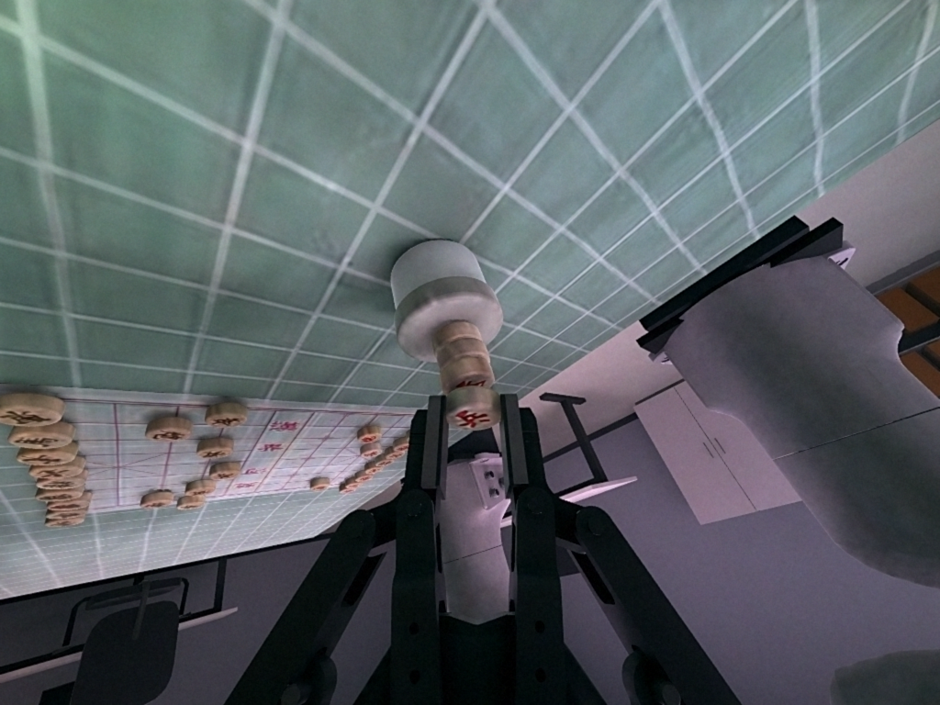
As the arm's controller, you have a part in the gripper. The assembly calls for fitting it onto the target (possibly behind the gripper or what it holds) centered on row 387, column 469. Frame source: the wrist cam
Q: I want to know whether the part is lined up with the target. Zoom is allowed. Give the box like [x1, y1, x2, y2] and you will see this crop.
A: [410, 320, 530, 440]
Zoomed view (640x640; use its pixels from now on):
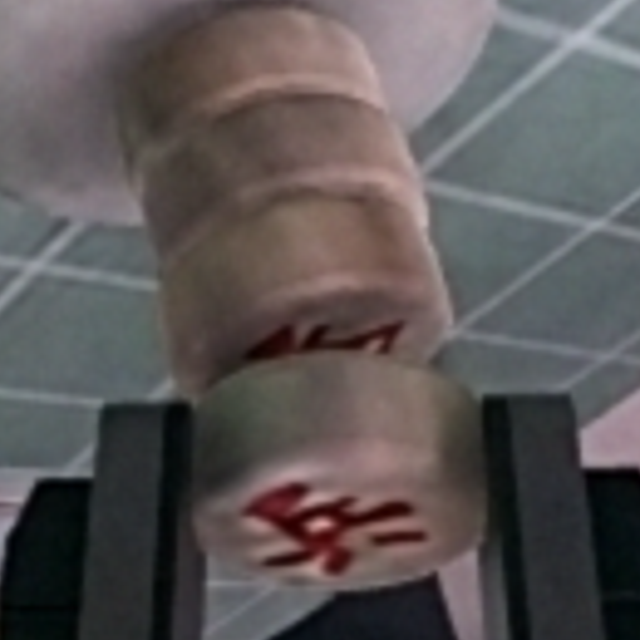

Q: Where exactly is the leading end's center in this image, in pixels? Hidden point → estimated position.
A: x=337, y=421

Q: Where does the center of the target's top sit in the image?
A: x=318, y=362

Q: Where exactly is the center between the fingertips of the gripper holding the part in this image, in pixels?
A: x=340, y=523

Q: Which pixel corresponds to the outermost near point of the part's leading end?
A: x=319, y=343

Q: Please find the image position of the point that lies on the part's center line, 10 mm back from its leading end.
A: x=340, y=531

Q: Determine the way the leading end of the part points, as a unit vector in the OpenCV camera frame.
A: [-0.01, -0.80, 0.60]

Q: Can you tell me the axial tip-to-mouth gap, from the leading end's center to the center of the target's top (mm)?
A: 7

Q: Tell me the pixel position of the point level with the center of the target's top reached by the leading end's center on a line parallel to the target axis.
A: x=316, y=350

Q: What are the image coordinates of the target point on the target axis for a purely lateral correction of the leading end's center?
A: x=339, y=432

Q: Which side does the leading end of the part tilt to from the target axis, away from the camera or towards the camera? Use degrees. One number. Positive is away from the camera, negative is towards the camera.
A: 7

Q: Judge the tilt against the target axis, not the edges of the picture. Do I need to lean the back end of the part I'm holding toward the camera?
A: No.

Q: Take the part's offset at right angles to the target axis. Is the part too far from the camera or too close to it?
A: Too close to the camera, by 2 mm.

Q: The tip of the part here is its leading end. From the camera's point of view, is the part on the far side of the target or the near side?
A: The near side

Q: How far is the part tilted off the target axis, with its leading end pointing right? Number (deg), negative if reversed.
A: 14
